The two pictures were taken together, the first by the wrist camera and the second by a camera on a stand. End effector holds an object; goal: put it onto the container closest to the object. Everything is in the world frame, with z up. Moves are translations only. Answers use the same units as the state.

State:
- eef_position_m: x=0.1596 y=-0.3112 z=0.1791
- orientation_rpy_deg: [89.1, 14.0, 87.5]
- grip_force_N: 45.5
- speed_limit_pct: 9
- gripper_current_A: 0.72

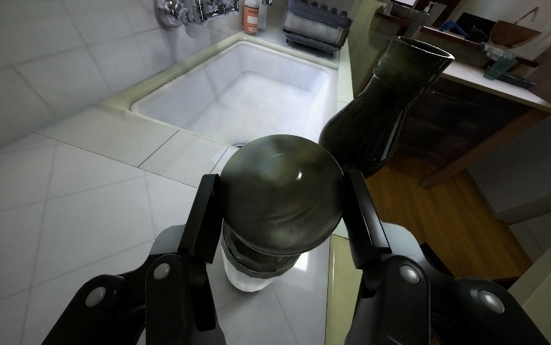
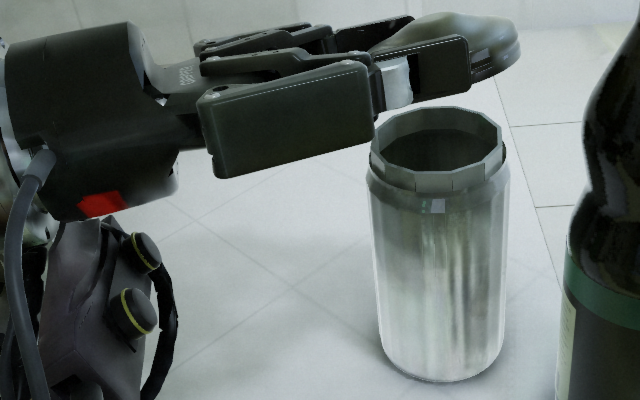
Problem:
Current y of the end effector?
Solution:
-0.3112 m

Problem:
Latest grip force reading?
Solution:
45.5 N
